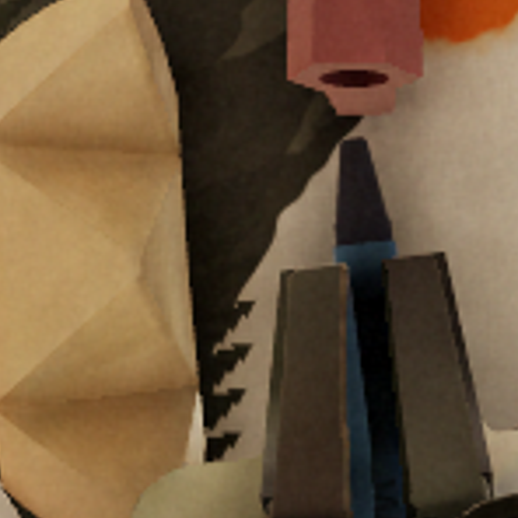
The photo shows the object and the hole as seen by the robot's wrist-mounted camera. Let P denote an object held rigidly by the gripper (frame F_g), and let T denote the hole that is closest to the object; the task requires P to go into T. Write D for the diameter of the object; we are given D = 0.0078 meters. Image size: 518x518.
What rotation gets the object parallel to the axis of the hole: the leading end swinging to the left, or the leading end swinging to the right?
Right
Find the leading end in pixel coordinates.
(353, 139)
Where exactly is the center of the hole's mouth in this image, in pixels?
(354, 79)
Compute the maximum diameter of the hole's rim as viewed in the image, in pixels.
70
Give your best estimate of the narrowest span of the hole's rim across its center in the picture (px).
18
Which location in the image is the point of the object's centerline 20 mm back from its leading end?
(370, 301)
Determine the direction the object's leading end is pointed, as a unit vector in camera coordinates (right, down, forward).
[-0.10, -0.98, 0.19]
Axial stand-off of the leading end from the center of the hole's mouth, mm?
7.3 mm
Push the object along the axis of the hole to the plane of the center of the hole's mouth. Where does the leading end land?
(353, 82)
